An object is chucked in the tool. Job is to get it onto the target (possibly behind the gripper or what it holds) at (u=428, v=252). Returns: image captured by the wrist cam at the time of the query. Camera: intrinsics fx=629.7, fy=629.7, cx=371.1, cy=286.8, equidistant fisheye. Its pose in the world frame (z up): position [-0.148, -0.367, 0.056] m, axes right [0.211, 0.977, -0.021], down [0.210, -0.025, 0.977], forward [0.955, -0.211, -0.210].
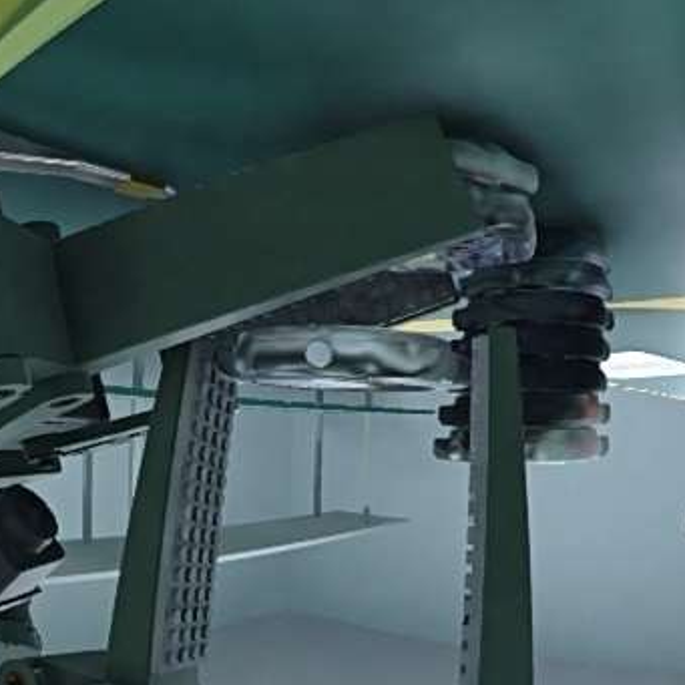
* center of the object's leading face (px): (345, 339)
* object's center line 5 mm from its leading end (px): (344, 364)
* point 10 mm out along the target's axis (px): (428, 297)
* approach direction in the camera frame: [0.02, -0.98, 0.21]
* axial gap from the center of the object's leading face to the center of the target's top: 20.4 mm
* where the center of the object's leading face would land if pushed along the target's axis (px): (347, 242)
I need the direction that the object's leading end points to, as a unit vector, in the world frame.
[0.01, 0.01, -1.00]
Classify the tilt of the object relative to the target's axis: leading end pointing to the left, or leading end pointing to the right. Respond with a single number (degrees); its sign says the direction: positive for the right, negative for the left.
1
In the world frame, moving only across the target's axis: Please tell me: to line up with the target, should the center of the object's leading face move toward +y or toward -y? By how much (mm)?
+y, 15.6 mm
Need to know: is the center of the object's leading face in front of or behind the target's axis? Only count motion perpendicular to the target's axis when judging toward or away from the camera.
in front
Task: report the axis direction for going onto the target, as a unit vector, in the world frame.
[0.00, 0.00, -1.00]
